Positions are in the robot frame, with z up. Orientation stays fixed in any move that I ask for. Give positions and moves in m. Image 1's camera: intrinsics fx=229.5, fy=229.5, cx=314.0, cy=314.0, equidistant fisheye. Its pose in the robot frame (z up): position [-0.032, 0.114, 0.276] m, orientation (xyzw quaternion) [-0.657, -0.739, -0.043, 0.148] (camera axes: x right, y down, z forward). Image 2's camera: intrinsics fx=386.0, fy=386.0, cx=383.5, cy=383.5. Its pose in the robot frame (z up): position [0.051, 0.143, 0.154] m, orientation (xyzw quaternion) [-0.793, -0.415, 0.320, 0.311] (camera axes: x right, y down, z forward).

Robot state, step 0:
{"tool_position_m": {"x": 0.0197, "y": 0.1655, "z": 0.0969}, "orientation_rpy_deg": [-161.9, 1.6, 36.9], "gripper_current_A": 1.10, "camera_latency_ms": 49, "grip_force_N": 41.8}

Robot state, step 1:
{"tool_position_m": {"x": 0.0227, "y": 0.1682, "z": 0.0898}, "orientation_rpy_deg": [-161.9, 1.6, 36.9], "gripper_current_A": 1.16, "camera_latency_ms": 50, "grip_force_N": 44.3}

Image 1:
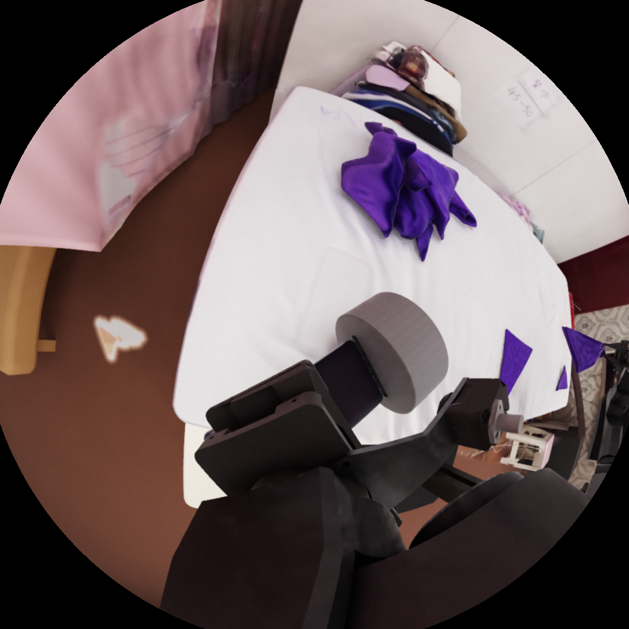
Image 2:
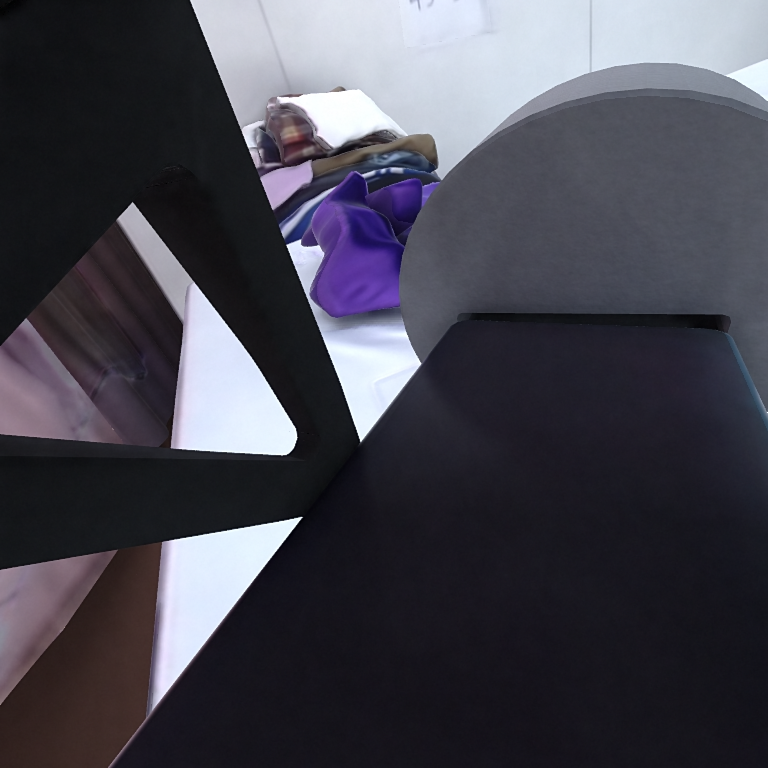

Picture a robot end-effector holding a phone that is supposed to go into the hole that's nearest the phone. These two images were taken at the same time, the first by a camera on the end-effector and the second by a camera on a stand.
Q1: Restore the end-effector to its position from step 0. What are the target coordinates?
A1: {"x": 0.0197, "y": 0.1655, "z": 0.0969}
